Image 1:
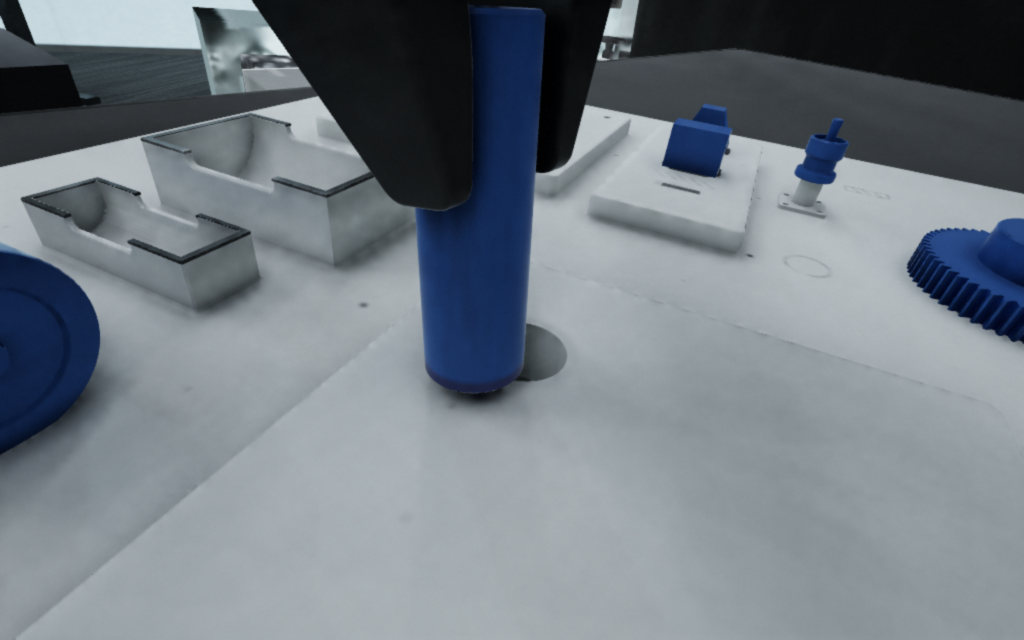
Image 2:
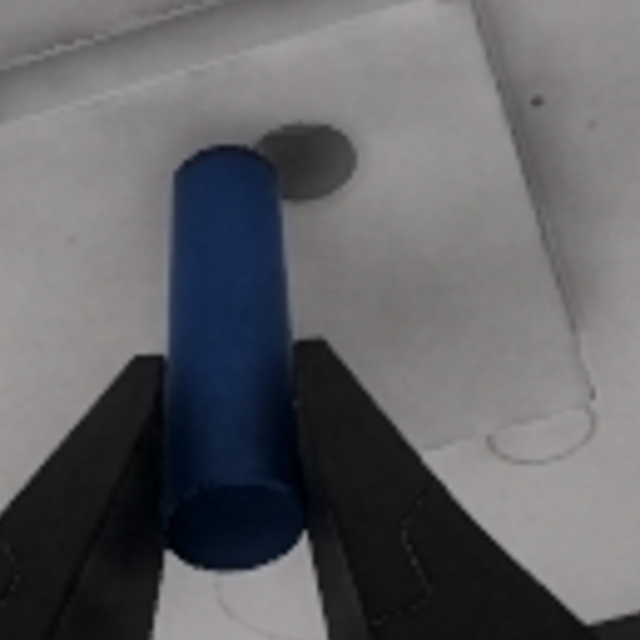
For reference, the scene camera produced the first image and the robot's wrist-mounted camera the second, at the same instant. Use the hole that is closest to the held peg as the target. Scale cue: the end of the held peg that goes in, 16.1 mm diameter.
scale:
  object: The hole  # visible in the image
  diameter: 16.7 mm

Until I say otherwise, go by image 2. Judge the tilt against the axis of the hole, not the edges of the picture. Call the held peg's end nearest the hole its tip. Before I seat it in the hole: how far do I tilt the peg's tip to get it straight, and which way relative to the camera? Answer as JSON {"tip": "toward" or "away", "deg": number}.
{"tip": "toward", "deg": 4}
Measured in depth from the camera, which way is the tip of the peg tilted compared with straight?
Away from the camera
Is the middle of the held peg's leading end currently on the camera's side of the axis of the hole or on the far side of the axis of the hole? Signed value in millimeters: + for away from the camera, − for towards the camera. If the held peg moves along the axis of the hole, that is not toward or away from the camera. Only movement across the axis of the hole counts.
-0.6
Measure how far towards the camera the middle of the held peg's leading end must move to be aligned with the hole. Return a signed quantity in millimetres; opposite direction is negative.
-0.6
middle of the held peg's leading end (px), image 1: [474, 363]
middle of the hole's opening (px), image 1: [520, 349]
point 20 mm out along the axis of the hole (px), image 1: [534, 251]
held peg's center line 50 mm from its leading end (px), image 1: [475, 6]
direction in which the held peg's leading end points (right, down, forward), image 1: [-0.04, 0.85, 0.53]
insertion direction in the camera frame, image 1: [-0.10, 0.81, 0.57]
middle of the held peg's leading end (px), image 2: [225, 184]
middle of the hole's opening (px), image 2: [301, 164]
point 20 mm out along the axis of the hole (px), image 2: [313, 279]
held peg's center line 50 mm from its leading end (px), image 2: [235, 530]
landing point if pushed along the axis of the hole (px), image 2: [225, 168]
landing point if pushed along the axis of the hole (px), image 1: [473, 377]
